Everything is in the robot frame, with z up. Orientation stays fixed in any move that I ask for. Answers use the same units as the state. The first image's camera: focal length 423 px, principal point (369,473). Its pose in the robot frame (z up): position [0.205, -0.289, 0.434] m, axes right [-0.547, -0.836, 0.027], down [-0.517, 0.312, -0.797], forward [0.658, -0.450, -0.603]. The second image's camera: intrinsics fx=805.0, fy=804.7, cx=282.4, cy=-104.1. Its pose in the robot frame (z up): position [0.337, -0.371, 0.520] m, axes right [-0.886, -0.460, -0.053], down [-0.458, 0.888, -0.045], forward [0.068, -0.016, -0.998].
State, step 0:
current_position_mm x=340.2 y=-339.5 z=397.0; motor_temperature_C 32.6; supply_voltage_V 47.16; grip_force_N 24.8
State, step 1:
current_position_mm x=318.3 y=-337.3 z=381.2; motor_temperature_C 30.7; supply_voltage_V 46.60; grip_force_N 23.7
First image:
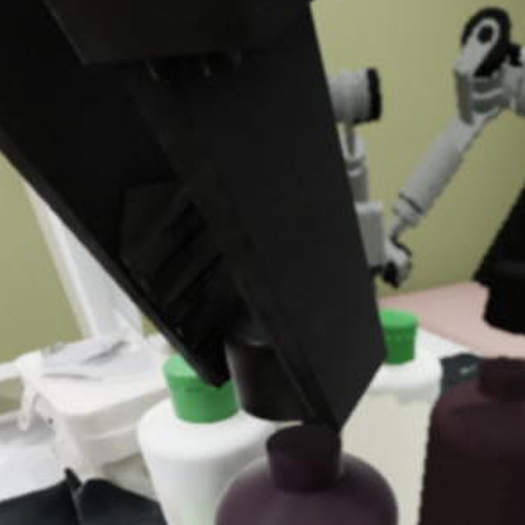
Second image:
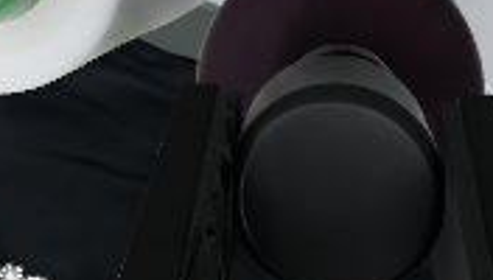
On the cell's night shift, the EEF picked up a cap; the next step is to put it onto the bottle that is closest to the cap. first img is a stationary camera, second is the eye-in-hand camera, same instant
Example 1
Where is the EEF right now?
x=318.3 y=-337.3 z=381.2
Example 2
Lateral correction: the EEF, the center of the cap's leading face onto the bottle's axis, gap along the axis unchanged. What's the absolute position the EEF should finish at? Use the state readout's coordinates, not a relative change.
x=317.6 y=-339.5 z=381.2
